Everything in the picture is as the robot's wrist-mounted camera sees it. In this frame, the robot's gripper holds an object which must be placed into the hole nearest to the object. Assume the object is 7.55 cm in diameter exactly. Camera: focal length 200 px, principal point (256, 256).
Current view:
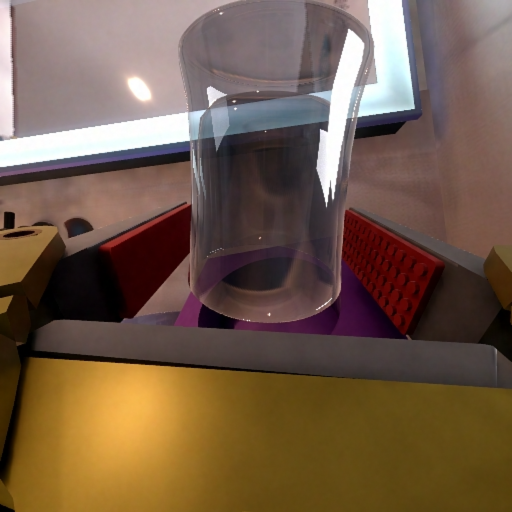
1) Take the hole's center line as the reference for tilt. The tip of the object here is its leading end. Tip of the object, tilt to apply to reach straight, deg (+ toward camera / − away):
-5°
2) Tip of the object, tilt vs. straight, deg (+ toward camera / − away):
5°
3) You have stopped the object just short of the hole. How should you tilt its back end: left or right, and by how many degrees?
Left, 17°
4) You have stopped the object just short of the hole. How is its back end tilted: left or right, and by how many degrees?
Right, 17°
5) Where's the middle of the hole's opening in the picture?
(264, 298)
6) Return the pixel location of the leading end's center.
(263, 271)
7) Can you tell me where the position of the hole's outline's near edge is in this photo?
(285, 366)
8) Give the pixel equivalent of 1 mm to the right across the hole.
1.7
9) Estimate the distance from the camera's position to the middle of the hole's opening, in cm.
11.8 cm
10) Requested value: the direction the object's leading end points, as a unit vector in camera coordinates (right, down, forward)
[-0.03, 0.90, 0.43]
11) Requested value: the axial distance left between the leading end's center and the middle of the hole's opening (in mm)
19 mm
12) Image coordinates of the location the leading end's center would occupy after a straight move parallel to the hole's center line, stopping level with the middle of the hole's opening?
(271, 297)
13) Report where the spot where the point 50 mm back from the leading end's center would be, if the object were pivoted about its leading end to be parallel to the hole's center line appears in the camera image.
(233, 173)
